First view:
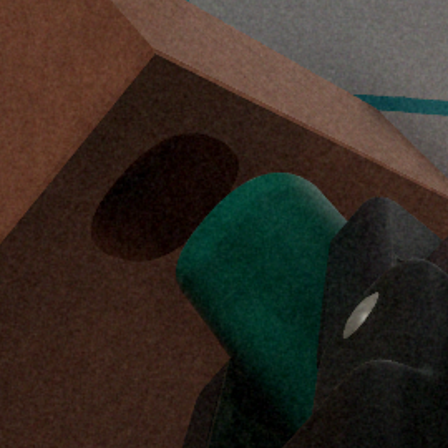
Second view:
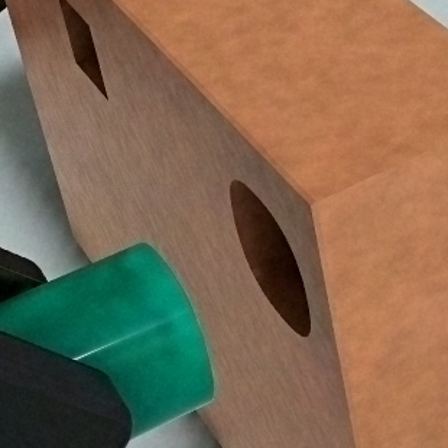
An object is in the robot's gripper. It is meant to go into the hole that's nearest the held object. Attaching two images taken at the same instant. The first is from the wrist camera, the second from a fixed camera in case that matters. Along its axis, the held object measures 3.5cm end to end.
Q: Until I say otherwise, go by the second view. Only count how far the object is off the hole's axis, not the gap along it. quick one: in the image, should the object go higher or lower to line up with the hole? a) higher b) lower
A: a

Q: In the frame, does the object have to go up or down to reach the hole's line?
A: It has to go up in the frame.

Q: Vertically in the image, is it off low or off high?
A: Low

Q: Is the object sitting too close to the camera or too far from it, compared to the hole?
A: Too close

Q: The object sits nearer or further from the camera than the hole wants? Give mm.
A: Nearer, 6 mm.

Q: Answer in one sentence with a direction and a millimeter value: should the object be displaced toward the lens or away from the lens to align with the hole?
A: It should be displaced 6 mm away from the lens.
